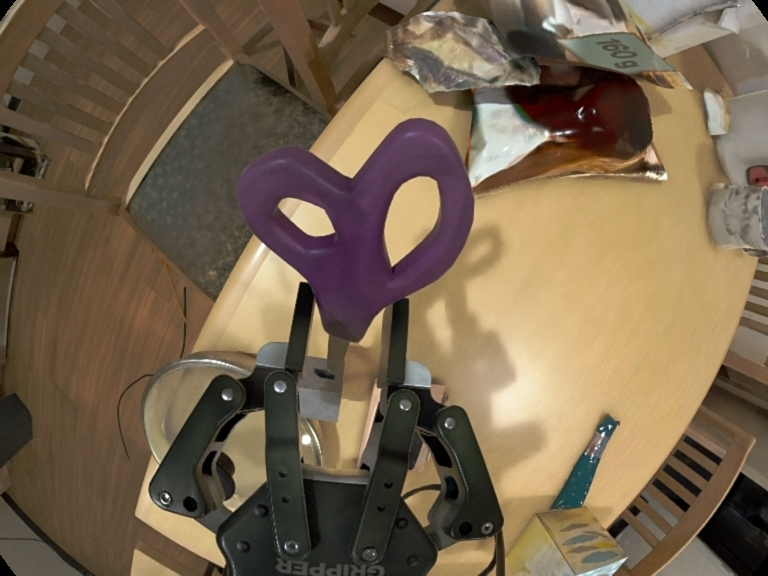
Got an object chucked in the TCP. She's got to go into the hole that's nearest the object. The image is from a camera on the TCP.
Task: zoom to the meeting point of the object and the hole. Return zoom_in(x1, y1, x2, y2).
zoom_in(270, 310, 370, 410)
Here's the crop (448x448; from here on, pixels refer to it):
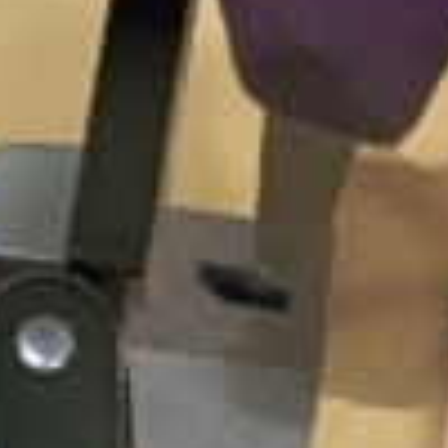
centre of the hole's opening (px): (244, 287)
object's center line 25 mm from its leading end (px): (291, 217)
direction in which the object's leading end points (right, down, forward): [-0.19, 0.53, 0.83]
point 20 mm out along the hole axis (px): (249, 214)
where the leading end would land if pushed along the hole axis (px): (278, 308)
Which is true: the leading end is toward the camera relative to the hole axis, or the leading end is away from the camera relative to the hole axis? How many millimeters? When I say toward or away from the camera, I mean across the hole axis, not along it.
toward, 4 mm
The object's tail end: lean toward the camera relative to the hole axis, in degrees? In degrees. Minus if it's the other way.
17
